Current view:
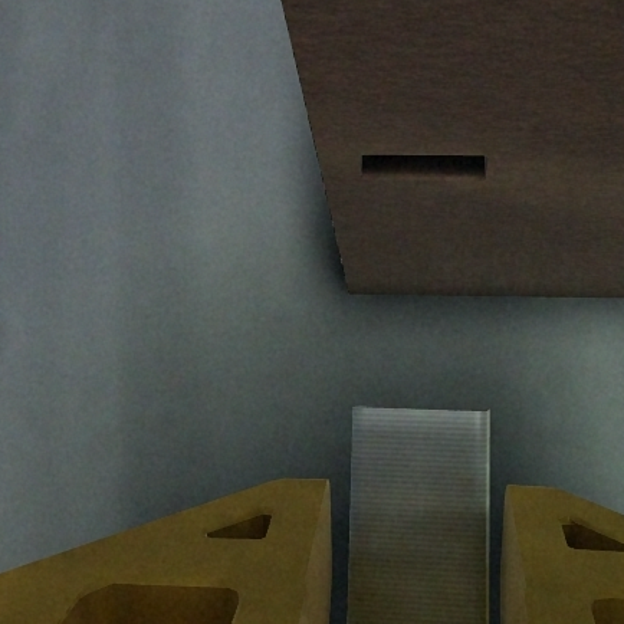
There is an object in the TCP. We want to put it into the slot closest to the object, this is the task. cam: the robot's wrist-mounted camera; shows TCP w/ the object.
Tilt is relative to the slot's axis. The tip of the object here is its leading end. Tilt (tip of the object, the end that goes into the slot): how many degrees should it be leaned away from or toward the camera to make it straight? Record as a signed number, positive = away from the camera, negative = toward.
12°
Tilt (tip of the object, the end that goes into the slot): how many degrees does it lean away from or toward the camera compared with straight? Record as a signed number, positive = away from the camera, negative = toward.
-12°
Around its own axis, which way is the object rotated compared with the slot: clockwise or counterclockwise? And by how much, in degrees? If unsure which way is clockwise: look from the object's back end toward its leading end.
7° counterclockwise
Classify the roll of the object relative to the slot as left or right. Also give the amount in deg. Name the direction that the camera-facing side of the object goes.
7° left
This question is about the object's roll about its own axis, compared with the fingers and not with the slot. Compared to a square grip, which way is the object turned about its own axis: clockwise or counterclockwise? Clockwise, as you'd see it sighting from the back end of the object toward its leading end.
counterclockwise
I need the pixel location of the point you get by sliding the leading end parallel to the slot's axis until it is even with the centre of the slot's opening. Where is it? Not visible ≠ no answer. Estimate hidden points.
(423, 169)
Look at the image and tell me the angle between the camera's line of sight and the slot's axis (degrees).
67
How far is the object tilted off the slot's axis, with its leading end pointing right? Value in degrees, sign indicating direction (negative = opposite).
0
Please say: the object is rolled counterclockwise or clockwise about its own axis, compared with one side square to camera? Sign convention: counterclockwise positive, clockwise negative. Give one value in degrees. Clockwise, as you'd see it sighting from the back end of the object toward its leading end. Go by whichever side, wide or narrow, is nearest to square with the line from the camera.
7
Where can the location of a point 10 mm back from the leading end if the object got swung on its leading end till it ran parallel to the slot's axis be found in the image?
(421, 516)
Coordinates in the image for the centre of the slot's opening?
(422, 168)
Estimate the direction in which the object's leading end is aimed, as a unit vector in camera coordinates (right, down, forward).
[0.03, -0.98, 0.20]
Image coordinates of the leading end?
(421, 408)
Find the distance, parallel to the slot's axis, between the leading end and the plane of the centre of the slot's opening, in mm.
25.2 mm
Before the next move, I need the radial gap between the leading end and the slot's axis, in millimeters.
0.5
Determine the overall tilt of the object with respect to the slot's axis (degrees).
12
